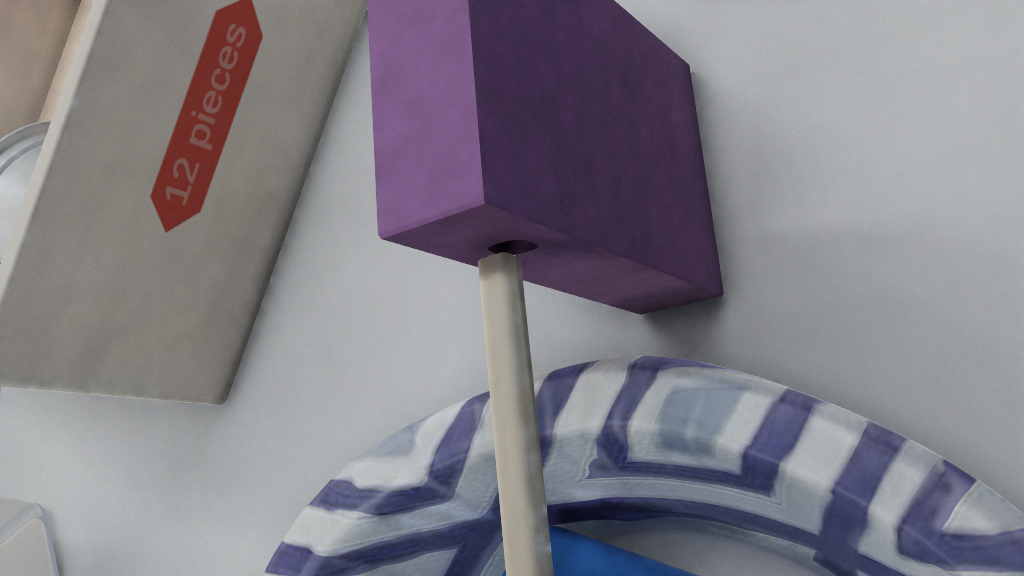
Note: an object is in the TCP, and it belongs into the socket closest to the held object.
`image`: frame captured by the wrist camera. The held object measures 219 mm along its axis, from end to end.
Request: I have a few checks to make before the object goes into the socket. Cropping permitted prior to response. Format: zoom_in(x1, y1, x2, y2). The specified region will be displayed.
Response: zoom_in(320, 130, 620, 430)
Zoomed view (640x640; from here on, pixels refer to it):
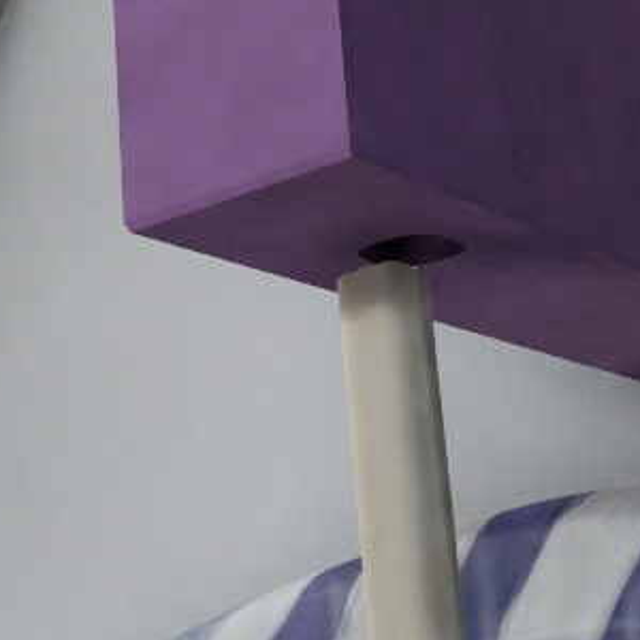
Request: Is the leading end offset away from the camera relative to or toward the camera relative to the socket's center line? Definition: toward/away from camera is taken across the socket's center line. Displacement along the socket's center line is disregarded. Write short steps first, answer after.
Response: Leading end at (382, 275), socket at (411, 251)
Gap along the axis ≈ 2.4 mm
Pushed straight in, it lands at (379, 237)
Its miss has a component of 15.9 px toward the camera
Scale that way ≈ 4.85 px/mm
Offset = 15.9 / 4.85 = 3.3 mm
=> Toward
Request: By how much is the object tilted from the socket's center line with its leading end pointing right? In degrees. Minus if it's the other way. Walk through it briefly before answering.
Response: Leading end at (382, 275)
10 mm back along its center line: (397, 431)
If it were straight, that would be at (395, 433)
The difference has a component of 2.3 px right
At about 16.64 px/mm, that's 2.3 / 16.64 = 0.1 mm
Its tail end leans asin(0.1 / 10) = 1° that way, so its leading end points left
=> -1
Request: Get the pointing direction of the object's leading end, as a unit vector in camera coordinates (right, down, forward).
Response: [-0.10, -0.95, 0.30]
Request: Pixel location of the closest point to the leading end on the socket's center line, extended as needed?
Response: (414, 287)
